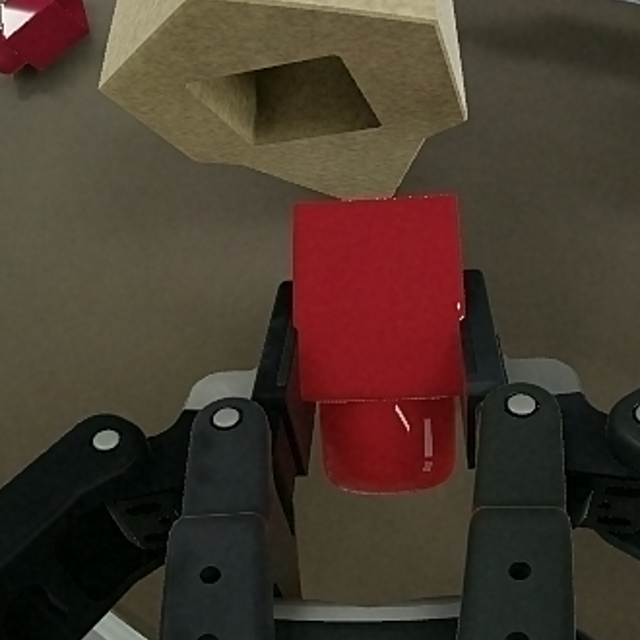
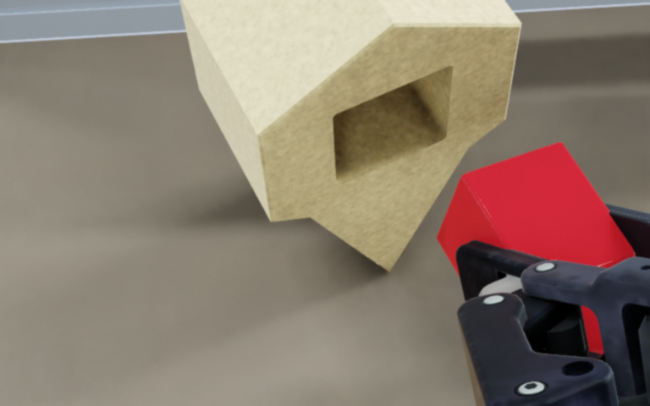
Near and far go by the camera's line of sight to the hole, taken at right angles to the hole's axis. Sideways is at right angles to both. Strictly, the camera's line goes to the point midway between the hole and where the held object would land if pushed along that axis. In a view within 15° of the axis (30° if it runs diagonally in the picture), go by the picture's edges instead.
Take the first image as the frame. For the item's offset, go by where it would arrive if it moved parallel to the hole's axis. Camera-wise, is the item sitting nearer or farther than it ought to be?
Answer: farther
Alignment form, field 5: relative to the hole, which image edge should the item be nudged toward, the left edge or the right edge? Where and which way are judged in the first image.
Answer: Left edge
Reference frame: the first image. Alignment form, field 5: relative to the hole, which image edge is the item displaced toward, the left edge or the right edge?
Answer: Right edge
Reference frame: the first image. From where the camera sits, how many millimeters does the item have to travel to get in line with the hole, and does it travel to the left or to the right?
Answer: 19.8 mm, to the left
